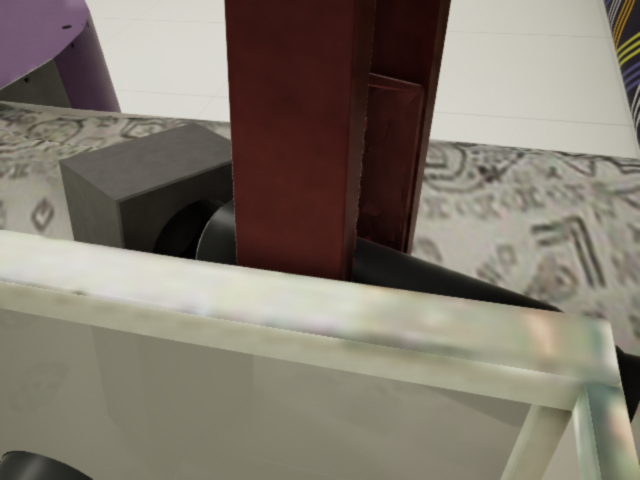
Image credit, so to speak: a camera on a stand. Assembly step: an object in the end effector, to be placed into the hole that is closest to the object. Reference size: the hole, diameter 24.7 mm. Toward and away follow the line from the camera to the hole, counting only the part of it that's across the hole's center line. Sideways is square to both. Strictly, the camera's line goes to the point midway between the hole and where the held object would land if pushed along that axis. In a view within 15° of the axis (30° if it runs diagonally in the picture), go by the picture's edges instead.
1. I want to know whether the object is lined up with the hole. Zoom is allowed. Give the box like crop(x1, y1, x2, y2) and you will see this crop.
crop(90, 50, 360, 320)
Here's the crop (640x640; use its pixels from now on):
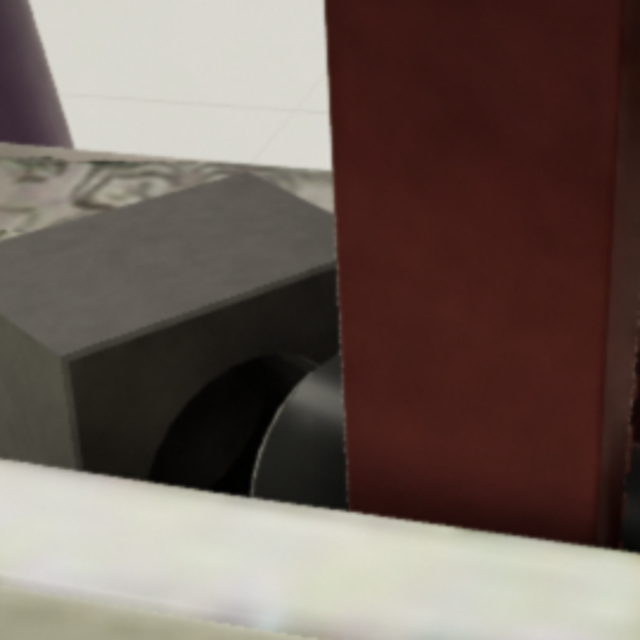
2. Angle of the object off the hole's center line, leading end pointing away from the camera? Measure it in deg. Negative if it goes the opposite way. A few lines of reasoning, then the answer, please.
If it were straight, the object would be seen about 49° from end-on
It's seen about 60° from end-on
Its tail end leans 60 - 49 = 11° away from the camera, so its leading end points toward the camera
Answer: -11
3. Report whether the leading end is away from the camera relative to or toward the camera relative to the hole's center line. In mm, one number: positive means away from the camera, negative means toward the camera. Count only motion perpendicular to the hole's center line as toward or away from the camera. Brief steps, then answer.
Leading end at (317, 460), hole at (252, 467)
Gap along the axis ≈ 9.4 mm
Pushed straight in, it lands at (257, 420)
Its miss has a component of 23.4 px toward the camera
Scale that way ≈ 6.98 px/mm
Offset = 23.4 / 6.98 = 3.4 mm
Answer: -3.4
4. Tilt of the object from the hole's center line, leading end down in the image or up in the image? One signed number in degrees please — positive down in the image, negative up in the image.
10
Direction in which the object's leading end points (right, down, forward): [-0.87, -0.32, 0.37]
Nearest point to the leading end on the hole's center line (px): (311, 508)
